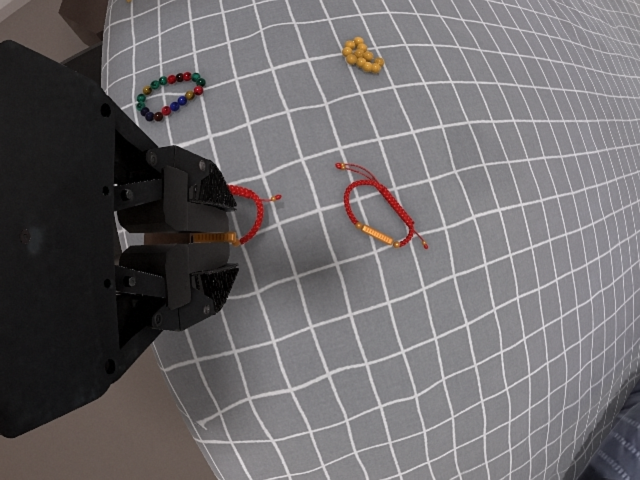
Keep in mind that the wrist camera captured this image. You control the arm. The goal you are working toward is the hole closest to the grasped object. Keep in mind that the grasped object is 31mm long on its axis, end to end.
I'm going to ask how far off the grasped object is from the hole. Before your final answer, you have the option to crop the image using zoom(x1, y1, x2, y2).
zoom(170, 180, 270, 280)
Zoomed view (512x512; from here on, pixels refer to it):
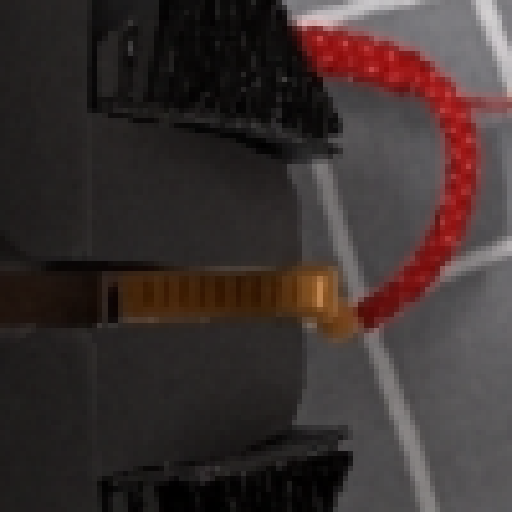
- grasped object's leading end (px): [124, 294]
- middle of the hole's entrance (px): [113, 314]
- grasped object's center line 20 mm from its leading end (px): [260, 293]
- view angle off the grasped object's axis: 63°
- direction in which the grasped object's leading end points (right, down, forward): [-1.00, 0.00, 0.07]
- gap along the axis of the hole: 1.5 mm
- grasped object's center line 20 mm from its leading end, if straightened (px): [269, 293]
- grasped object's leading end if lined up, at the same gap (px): [124, 314]
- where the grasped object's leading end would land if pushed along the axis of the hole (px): [113, 294]

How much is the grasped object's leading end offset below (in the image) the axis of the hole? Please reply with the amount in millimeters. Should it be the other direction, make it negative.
-2.7

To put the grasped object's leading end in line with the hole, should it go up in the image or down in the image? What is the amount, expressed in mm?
2.7 mm down

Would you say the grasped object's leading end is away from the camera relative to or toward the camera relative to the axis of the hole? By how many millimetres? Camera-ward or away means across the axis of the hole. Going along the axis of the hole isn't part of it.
Can't tell exactly from this view: probably between 6.0 mm toward and 5.0 mm away. A closer look or another angle would help.

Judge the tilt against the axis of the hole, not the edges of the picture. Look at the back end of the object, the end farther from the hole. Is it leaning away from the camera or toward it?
Toward it
